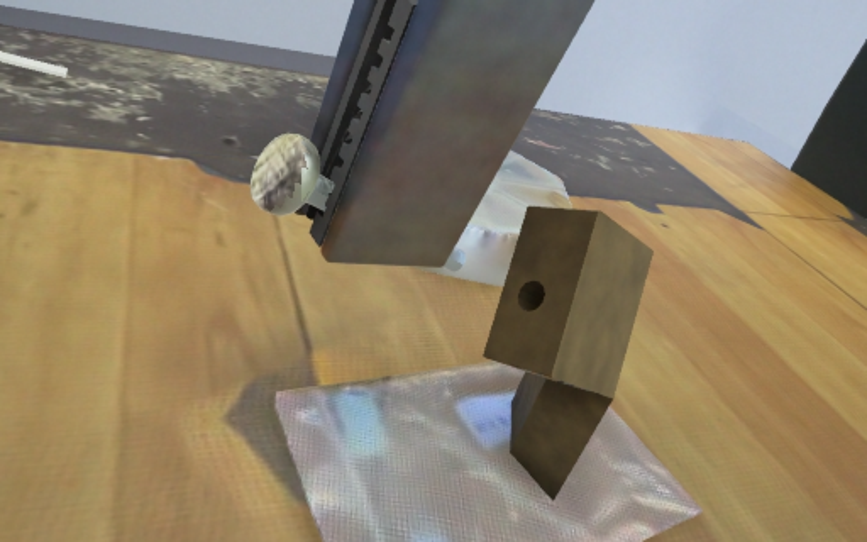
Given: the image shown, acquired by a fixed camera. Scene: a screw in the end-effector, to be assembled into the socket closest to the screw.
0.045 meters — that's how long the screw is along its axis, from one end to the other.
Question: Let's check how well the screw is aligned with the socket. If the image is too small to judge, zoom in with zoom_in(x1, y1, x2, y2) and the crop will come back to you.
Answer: zoom_in(430, 190, 600, 360)
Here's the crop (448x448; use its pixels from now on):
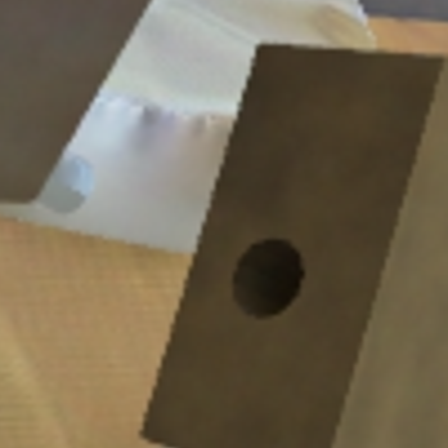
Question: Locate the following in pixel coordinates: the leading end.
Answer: (71, 186)
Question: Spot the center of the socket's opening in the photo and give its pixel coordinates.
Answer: (267, 277)
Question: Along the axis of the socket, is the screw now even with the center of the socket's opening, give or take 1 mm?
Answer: no
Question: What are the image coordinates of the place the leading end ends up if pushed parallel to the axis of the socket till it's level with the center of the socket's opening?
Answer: (266, 280)
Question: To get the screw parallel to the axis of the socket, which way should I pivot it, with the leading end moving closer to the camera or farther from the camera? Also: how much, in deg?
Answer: Hard to tell from this view: probably between 12° closer and 20° farther. A closer look or another angle would help.
